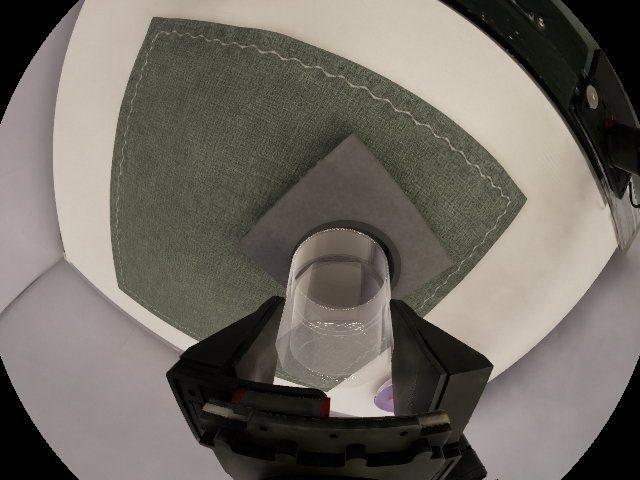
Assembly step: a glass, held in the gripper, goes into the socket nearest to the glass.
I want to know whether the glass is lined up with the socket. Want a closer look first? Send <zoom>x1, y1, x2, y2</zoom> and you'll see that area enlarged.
<zoom>250, 200, 460, 410</zoom>
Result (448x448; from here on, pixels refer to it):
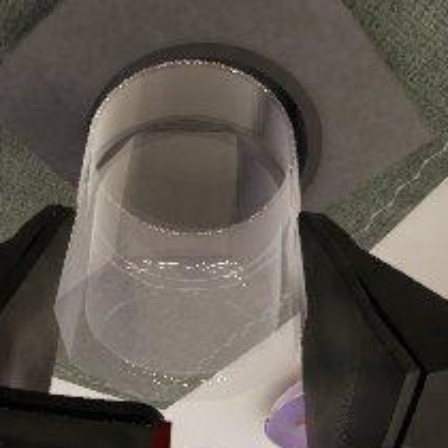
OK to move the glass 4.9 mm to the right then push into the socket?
No. Tilt the glass's tail end 3° away from the viewer, pivoting on its leading end. Then make that move, and slide it straight in.
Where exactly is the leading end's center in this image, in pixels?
(191, 157)
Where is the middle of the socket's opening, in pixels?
(204, 153)
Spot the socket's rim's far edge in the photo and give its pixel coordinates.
(198, 228)
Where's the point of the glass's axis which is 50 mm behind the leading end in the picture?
(186, 242)
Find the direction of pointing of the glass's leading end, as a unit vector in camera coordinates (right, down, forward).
[0.10, -0.41, 0.91]
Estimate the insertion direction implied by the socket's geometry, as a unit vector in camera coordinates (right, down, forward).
[0.11, -0.46, 0.88]
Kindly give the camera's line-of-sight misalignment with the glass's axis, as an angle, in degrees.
33°
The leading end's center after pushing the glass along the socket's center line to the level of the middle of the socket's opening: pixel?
(191, 152)
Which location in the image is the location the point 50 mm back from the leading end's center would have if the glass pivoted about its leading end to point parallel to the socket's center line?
(183, 248)
